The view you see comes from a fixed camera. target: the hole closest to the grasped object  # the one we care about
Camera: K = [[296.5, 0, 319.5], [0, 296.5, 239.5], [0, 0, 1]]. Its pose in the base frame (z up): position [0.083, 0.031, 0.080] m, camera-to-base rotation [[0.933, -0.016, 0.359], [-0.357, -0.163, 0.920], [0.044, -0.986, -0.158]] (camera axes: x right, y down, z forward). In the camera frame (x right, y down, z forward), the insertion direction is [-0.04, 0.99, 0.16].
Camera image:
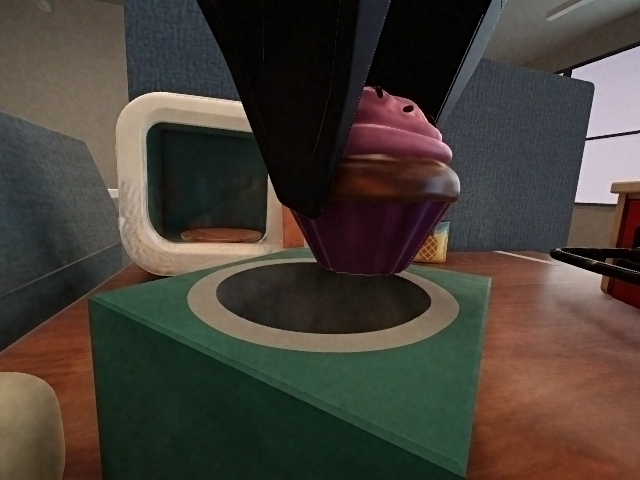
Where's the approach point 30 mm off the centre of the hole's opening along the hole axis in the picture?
(328, 177)

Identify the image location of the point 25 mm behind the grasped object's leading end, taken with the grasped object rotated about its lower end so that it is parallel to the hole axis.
(367, 185)

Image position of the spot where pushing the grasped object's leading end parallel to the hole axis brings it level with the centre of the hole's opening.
(361, 278)

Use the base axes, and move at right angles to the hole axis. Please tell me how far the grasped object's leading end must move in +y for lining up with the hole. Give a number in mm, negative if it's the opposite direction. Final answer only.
-4.6

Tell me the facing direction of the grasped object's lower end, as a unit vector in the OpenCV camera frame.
[-0.03, 0.99, 0.11]

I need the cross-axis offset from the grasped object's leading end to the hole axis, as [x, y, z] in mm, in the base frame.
[-14.4, -4.6, 0.0]

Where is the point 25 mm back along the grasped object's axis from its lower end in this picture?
(365, 185)

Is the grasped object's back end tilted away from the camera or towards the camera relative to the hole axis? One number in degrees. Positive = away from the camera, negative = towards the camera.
3

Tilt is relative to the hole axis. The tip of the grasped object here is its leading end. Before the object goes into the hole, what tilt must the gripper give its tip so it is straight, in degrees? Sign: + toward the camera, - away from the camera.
-3°

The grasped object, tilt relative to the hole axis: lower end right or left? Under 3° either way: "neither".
neither

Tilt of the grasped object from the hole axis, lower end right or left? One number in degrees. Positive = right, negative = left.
1

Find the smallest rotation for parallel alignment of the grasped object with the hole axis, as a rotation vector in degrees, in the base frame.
[3, 0, 0]

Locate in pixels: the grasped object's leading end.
(361, 266)

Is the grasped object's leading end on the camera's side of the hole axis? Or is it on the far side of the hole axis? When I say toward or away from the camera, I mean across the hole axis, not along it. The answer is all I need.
Far side

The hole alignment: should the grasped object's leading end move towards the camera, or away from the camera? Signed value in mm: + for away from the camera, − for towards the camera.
-10.5

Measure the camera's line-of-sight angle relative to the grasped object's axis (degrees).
79

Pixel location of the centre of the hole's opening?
(323, 286)
